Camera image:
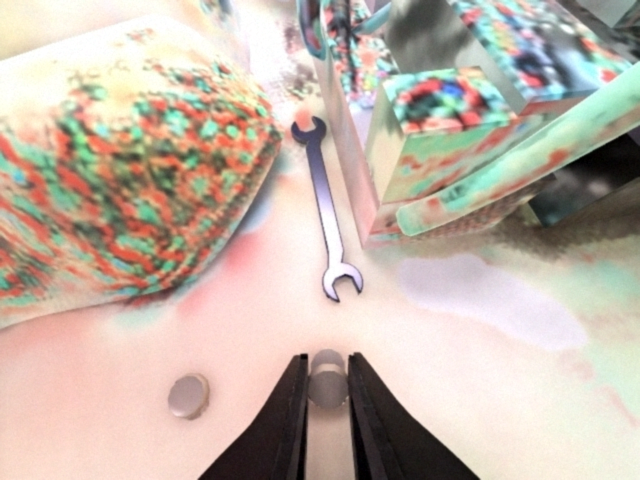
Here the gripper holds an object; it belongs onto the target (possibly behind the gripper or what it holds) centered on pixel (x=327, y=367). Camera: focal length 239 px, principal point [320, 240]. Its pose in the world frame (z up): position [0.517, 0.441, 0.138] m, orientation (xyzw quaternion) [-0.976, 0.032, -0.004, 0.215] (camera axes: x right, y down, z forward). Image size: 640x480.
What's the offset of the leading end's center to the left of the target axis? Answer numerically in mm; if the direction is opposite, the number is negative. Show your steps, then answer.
Leading end at [327, 381], target at [327, 367]
Gap along the axis ≈ 9.5 mm
Pushed straight on, it lands at [327, 379]
Its miss has a component of 0.6 px to the left
Scale that way ≈ 2.4 px/mm
Offset = 0.6 / 2.4 = 0.2 mm
So: 0.2

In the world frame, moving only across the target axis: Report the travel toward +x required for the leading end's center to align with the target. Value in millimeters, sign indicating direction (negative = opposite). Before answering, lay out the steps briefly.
Move to the right ≈ 0.3 mm, along [1.00, -0.06, 0.00]
Move toward the bottom of the picture ≈ -4.1 mm, along [-0.06, -1.00, 0.00]
x: 0.3 × 1.0 + -4.1 × -0.06 = 0.5 mm
So: 0.5

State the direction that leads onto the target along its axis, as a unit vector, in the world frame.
[0.00, 0.00, -1.00]

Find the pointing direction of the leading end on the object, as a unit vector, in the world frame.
[0.03, 0.48, -0.88]

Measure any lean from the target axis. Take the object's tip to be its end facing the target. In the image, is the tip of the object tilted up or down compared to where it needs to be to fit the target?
up

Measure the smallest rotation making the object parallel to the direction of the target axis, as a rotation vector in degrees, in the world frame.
[-29, 2, 0]

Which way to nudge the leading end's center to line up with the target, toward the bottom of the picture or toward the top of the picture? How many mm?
4.1 mm up

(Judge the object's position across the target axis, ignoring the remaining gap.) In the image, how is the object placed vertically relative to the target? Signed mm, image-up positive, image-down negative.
-4.1 mm

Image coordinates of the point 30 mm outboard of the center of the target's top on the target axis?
[330, 373]

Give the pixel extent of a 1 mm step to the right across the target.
2.4

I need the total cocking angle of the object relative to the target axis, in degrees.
29
